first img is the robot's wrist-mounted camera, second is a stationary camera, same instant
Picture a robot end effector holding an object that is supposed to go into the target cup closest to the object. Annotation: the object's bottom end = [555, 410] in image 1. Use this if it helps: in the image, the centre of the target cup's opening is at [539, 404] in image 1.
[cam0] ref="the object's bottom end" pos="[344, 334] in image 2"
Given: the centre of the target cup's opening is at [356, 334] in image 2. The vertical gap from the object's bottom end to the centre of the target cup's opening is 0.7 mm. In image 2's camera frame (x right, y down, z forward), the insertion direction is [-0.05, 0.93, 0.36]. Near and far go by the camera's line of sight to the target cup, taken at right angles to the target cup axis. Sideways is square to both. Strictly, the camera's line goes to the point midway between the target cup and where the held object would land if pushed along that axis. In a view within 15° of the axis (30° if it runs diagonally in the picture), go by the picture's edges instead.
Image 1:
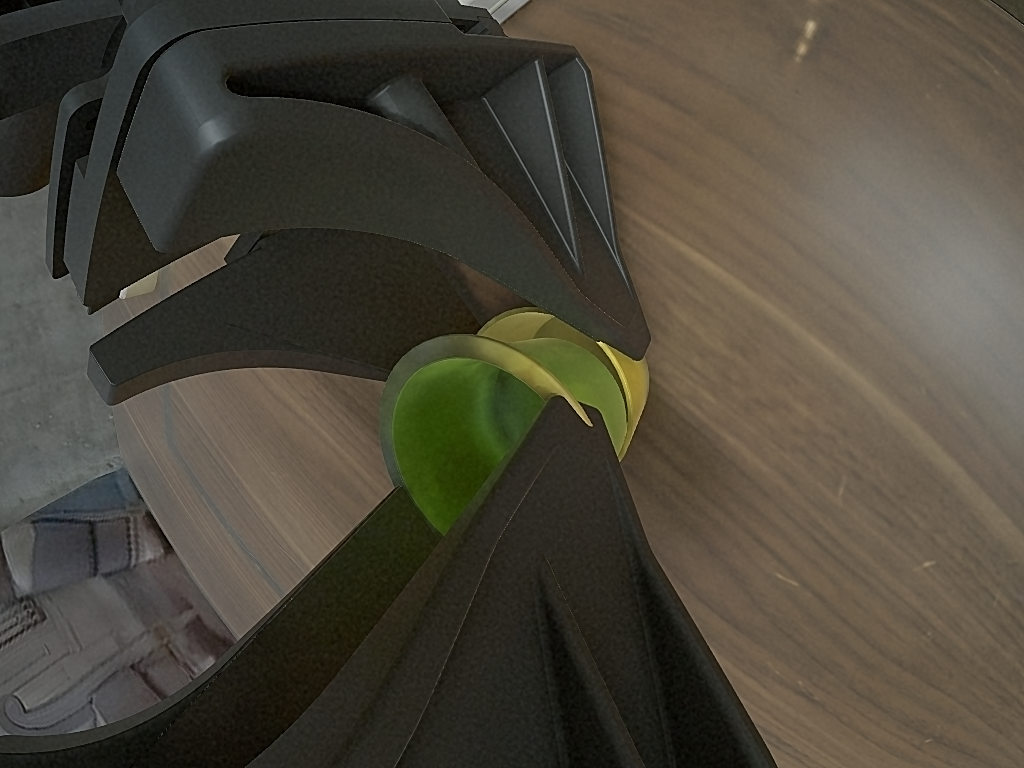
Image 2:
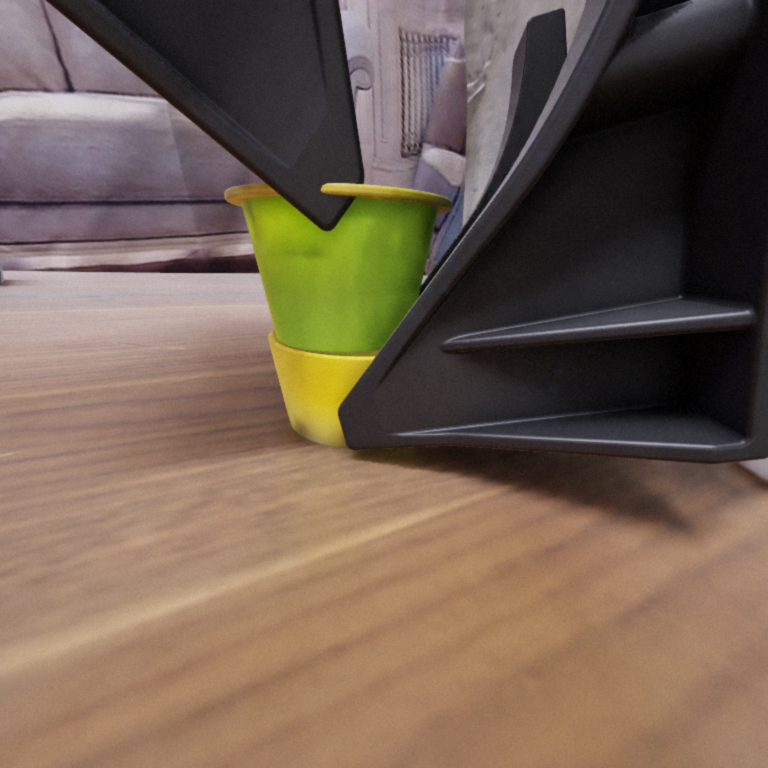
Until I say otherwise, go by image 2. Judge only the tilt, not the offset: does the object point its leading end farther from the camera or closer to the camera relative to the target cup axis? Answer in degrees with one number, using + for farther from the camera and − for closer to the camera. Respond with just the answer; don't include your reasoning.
0
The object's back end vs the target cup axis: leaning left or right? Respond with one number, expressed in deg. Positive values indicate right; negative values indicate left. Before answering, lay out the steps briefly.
Leading end at [344, 334]
30 mm back along its center line: [342, 223]
If it were straight, that would be at [345, 223]
The difference has a component of 2.2 px left
At about 3.8 px/mm, that's 2.2 / 3.8 = 0.6 mm
Its back end leans asin(0.6 / 30) = 1° that way, so its leading end points right
=> -1
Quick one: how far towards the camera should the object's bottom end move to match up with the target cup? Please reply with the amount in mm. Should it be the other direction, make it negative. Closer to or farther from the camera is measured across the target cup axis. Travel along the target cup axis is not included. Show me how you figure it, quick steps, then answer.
Image 2: leading end at [344, 334], target cup at [356, 334]
Image 1: leading end at [555, 410], target cup at [539, 404]
Let g be the gap along the axis, d the offset away from image 2's camera, and s the offset to the right in image 2
s ≈ -3.5 mm
In image 2 it looks -0.2 mm out along the axis: 0.97 g + 0.23 d = -0.2
In image 1 it looks -2.6 mm out along the axis: 0.59 g + 0.81 d - 0.01 s = -2.6
Solving: g = 0.7 mm, d = -3.8 mm
=> -3.8
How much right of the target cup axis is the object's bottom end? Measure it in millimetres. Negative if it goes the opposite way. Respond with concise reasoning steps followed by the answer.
Leading end at [344, 334], target cup at [356, 334]
Gap along the axis ≈ 0.7 mm
Pushed straight in, it lands at [344, 336]
Its miss has a component of 11.6 px left
Scale that way ≈ 3.31 px/mm
Offset = 11.6 / 3.31 = 3.5 mm
=> -3.5
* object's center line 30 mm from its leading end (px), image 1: [491, 460]
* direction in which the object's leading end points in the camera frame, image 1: [0.52, -0.31, 0.80]
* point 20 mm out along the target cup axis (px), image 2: [357, 265]
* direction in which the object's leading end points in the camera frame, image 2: [-0.03, 0.93, 0.37]
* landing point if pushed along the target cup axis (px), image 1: [557, 409]
